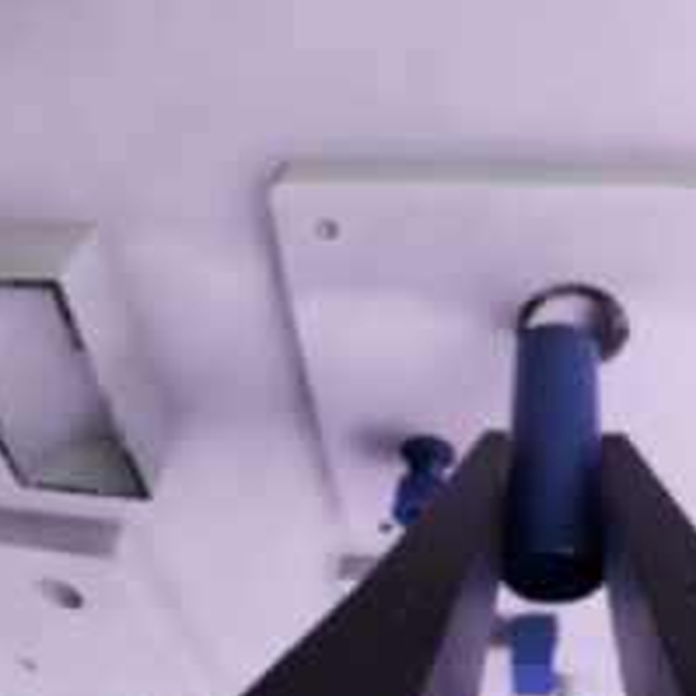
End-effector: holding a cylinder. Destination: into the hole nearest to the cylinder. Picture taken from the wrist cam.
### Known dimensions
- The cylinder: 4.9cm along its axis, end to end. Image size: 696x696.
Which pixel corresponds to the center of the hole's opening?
[572, 329]

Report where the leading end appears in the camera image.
[555, 352]

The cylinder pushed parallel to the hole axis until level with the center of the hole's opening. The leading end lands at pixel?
[556, 315]

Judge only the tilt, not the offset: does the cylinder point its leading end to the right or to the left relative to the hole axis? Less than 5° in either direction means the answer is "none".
none

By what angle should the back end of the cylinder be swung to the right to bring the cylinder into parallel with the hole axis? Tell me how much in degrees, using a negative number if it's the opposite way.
0

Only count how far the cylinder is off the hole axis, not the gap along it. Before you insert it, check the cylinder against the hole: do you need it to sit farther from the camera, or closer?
Farther

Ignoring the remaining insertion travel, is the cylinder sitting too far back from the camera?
No.
